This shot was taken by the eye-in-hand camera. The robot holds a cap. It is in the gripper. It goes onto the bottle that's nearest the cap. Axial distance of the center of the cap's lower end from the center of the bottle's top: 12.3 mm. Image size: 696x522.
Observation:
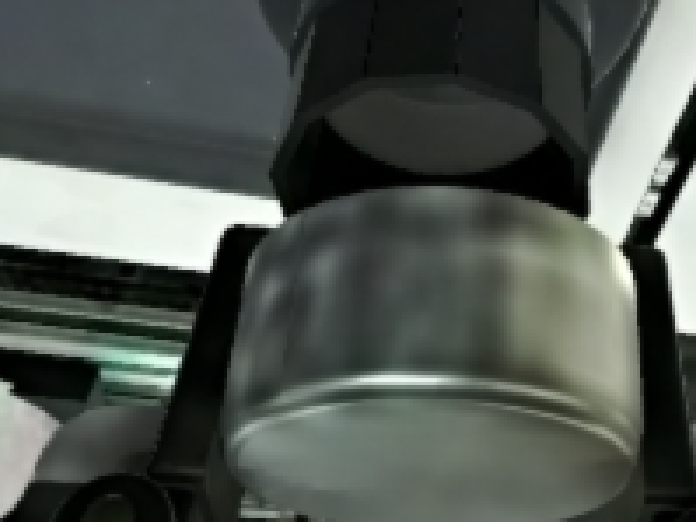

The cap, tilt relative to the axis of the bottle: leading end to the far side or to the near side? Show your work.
If it were straight, the cap would be seen about 53° from end-on
It's seen about 62° from end-on
Its back end leans 62 - 53 = 9° to the far side, so its leading end points to the near side
=> Near side
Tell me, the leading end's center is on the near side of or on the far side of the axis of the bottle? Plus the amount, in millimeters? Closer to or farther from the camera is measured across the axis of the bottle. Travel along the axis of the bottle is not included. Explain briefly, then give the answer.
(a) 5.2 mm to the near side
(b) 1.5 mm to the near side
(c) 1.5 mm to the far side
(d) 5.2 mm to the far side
Leading end at [441, 292], bottle at [431, 194]
Gap along the axis ≈ 12.3 mm
Pushed straight on, it lands at [446, 221]
Its miss has a component of 25.2 px to the far side
Scale that way ≈ 4.83 px/mm
Offset = 25.2 / 4.83 = 5.2 mm
=> d
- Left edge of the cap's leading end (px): [248, 283]
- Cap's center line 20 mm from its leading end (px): [434, 442]
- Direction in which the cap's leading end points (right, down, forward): [0.00, -0.79, 0.62]
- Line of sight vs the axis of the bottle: 48 degrees
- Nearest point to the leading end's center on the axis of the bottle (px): [425, 266]
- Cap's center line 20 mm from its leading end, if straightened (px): [432, 431]
